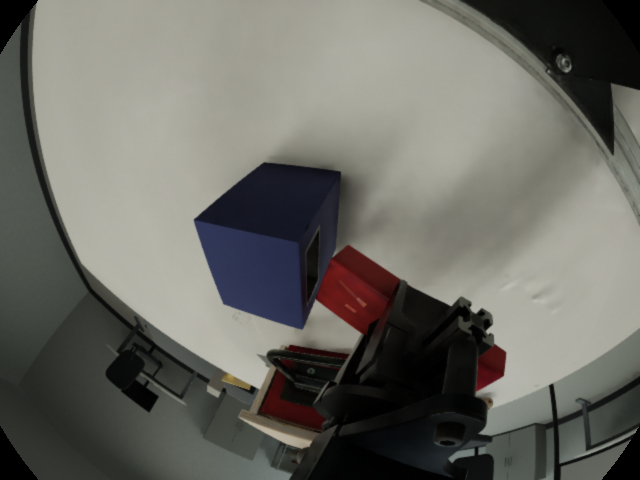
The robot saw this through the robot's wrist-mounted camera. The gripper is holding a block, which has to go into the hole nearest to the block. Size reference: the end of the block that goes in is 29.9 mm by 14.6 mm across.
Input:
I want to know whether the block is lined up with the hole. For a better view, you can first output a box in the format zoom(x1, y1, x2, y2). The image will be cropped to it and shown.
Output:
zoom(300, 190, 450, 340)
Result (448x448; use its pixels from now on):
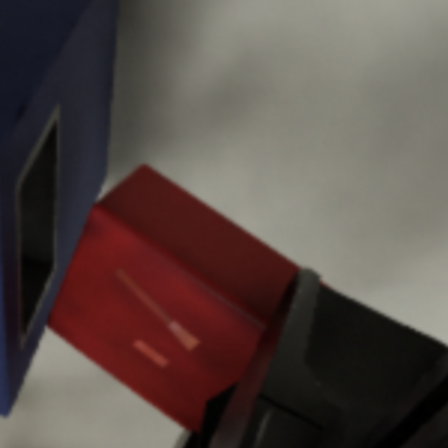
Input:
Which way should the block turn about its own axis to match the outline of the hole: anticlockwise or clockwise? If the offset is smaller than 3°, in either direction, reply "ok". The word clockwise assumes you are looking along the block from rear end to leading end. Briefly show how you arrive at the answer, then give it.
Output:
Across its leading end, its midline runs from [63, 268] to [113, 223]
Matched to the hole, that would run from [62, 271] to [114, 220]
So it's rolled about 5° clockwise
Answer: Anticlockwise
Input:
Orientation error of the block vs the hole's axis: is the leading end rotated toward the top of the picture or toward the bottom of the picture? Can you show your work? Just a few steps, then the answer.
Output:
Leading end at [89, 245]
30 mm back along its center line: [246, 358]
If it were straight, that would be at [278, 285]
The difference has a component of 77.2 px toward the bottom of the picture
At about 6.58 px/mm, that's 77.2 / 6.58 = 11.7 mm
Its rear end leans asin(11.7 / 30) = 23° that way, so its leading end points toward the top of the picture
Answer: Up
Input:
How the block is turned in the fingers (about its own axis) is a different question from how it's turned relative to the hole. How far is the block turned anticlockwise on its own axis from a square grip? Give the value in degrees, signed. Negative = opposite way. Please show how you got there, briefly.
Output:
Across its leading end, its midline runs from [63, 268] to [113, 223]
Square in the fingers, that would run from [63, 267] to [113, 224]
So it's rolled about 2° anticlockwise
Answer: 2
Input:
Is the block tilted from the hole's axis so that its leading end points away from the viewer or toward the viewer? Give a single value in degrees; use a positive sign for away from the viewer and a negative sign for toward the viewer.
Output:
4
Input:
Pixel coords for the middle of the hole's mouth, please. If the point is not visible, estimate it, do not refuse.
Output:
[39, 233]
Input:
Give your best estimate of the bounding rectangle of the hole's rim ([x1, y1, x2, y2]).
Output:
[18, 116, 57, 340]
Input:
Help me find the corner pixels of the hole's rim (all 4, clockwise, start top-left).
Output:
[57, 116], [54, 266], [22, 340], [18, 189]
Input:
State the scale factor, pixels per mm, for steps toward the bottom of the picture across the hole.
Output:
6.4
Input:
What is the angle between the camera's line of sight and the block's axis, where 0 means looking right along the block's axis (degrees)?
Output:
78°
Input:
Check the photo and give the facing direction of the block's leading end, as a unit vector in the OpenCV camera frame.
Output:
[-0.78, -0.55, 0.31]
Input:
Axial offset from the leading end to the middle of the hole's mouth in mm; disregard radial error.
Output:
7.7 mm
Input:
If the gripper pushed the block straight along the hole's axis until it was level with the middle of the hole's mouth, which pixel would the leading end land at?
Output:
[42, 234]
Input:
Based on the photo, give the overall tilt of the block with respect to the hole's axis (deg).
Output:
23°
